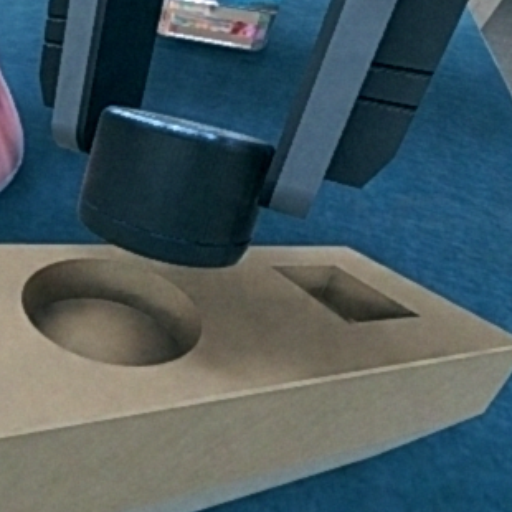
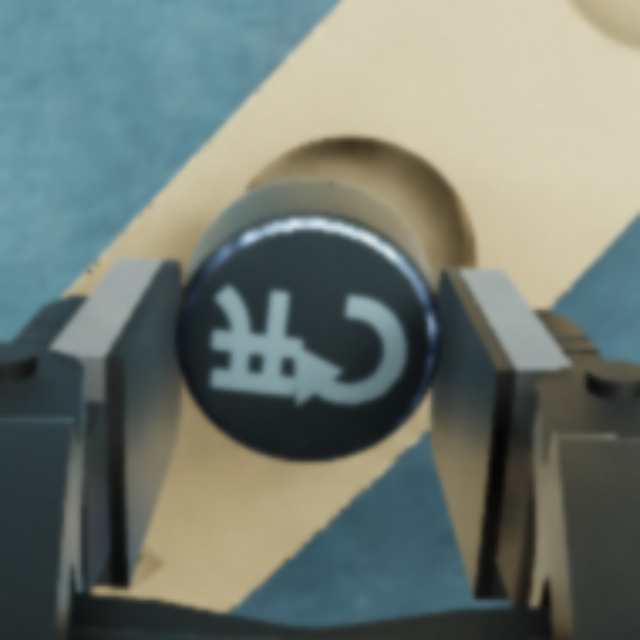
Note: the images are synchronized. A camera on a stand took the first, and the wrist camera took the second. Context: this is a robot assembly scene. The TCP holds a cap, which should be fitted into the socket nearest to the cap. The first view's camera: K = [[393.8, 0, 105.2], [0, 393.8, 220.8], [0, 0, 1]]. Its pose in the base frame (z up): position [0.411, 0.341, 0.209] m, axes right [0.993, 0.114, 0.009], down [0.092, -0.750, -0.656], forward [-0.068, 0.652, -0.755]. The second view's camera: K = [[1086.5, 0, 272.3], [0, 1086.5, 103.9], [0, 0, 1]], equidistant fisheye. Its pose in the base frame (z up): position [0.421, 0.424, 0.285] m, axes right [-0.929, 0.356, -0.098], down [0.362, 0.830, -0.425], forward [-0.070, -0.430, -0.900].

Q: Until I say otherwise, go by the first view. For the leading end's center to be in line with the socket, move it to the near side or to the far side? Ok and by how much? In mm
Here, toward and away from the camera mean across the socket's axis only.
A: Far side, 1.4 mm
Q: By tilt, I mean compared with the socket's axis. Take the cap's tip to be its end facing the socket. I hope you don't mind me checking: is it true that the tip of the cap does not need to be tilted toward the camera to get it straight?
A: Yes
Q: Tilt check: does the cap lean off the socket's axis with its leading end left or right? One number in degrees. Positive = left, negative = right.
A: 1.3
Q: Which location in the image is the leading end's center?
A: (159, 229)
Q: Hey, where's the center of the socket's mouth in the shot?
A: (112, 301)
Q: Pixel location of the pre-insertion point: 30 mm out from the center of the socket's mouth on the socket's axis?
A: (144, 157)
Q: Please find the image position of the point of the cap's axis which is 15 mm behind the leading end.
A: (181, 147)
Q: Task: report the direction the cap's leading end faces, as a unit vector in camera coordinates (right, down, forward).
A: [-0.21, 0.92, 0.32]
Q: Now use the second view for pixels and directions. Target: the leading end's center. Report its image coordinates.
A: (309, 296)
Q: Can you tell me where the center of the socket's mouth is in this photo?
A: (348, 264)
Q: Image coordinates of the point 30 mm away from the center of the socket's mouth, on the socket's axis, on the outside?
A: (360, 319)
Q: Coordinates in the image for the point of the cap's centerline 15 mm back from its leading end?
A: (308, 335)
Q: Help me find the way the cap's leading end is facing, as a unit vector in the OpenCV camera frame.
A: [0.04, -0.11, 0.99]
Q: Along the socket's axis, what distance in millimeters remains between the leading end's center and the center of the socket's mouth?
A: 18.0 mm
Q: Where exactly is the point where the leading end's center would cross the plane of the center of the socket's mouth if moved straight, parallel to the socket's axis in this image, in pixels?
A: (308, 266)
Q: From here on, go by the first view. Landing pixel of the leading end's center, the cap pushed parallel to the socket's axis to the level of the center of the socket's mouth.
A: (138, 312)
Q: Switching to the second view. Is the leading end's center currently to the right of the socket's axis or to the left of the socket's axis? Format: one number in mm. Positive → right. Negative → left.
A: -5.7
